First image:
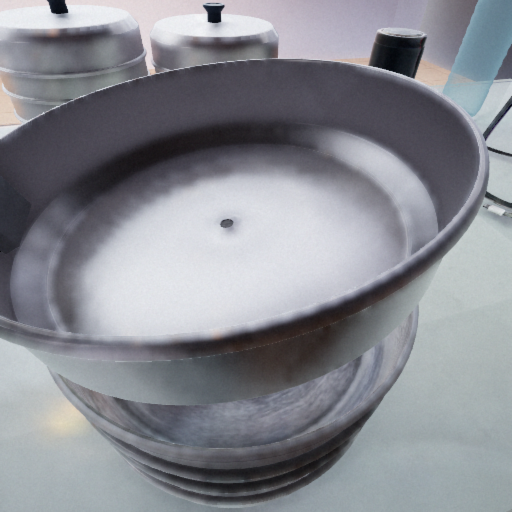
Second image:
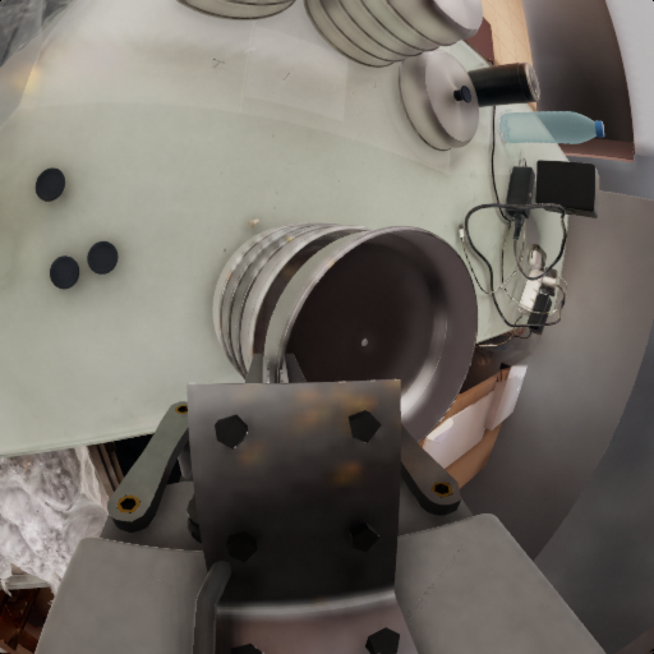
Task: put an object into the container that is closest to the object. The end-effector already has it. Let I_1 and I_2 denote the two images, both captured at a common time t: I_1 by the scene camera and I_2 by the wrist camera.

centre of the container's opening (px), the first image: [233, 258]
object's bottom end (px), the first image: [227, 226]
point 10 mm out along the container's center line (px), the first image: [233, 241]
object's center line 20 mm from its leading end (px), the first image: [218, 183]
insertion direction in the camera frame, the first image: [-0.02, 0.72, 0.69]
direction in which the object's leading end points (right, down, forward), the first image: [0.10, 0.71, 0.69]
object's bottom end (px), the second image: [363, 341]
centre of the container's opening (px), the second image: [349, 333]
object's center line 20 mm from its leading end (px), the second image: [381, 351]
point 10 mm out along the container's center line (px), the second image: [357, 337]
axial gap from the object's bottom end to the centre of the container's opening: 18 mm
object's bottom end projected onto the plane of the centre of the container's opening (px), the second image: [346, 334]
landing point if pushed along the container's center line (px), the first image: [228, 259]
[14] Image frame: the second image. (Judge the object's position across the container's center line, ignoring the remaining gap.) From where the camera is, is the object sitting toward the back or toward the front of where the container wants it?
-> front
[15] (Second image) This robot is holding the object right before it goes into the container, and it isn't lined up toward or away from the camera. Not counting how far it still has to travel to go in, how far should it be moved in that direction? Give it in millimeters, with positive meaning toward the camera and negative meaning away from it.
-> -2 mm
